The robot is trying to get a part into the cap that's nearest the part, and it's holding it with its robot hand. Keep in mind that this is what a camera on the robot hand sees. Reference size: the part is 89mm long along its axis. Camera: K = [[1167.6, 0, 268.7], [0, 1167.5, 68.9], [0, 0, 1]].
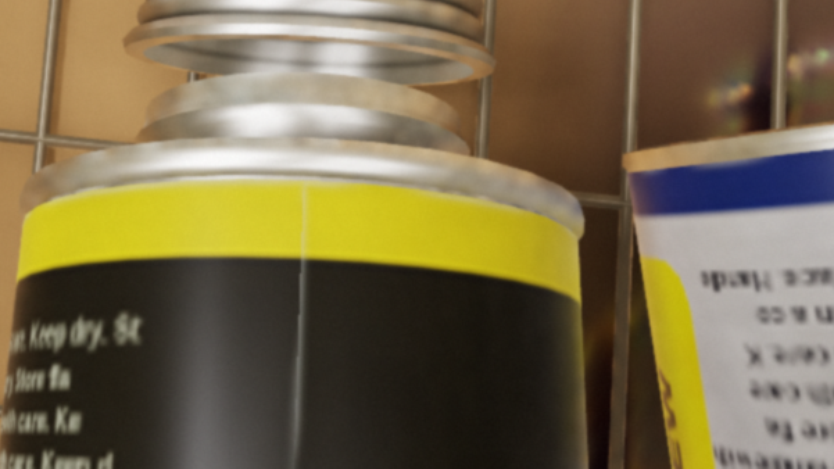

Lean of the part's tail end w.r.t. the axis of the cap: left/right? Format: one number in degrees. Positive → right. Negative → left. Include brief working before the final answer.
Leading end at (302, 122)
30 mm back along its center line: (294, 363)
If it were straight, that would be at (288, 362)
The difference has a component of 5.5 px right
At about 8.21 px/mm, that's 5.5 / 8.21 = 0.7 mm
Its tail end leans asin(0.7 / 30) = 1° that way, so its leading end points left
=> 1

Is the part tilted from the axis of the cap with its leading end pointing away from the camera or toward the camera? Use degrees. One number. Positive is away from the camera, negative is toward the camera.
12

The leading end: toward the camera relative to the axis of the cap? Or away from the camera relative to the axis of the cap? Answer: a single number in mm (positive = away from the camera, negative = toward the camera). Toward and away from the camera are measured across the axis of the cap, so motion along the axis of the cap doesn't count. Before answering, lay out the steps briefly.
Leading end at (302, 122), cap at (307, 64)
Gap along the axis ≈ 8.1 mm
Pushed straight in, it lands at (306, 59)
Its miss has a component of 4.7 px toward the camera
Scale that way ≈ 0.99 px/mm
Offset = 4.7 / 0.99 = 4.7 mm
=> -4.7

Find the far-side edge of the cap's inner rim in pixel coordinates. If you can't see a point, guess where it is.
(306, 83)

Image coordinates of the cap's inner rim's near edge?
(309, 40)

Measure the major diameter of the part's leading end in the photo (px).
313 px

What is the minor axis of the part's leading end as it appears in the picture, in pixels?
90 px

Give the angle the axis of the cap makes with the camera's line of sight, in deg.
83 deg

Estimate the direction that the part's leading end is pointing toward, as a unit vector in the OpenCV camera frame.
[0.04, -0.94, 0.33]

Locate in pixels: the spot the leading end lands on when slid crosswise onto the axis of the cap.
(304, 125)

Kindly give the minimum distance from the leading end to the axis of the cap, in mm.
4.7 mm
